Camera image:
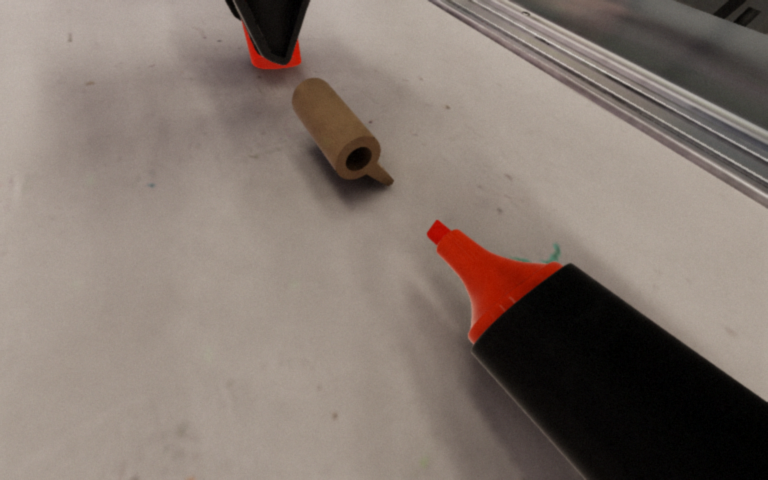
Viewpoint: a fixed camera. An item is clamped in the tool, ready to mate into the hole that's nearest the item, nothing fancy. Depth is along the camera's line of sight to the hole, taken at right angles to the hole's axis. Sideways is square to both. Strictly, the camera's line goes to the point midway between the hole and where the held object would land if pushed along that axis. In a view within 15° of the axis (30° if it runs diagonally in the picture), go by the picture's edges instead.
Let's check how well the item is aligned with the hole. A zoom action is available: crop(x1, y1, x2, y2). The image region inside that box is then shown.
crop(330, 110, 570, 350)
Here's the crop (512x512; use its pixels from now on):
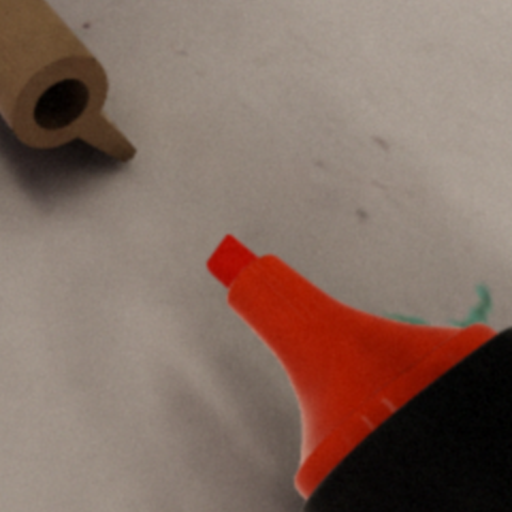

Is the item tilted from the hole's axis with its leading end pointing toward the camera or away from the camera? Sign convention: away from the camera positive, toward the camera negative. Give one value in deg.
11

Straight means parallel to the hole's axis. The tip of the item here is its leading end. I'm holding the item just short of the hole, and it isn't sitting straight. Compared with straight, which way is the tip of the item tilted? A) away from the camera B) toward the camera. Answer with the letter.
A

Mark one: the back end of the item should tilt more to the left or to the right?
left

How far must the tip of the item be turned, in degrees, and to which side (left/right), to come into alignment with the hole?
8 degrees, right

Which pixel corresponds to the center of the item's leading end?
(214, 247)

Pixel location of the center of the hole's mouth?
(61, 105)

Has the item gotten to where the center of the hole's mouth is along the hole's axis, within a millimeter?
no

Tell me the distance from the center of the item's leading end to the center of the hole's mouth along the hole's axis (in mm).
32.5 mm

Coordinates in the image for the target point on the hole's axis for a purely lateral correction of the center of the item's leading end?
(188, 267)

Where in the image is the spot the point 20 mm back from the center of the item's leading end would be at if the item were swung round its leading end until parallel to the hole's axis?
(325, 382)

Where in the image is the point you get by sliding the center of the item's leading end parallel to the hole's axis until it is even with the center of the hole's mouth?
(82, 87)
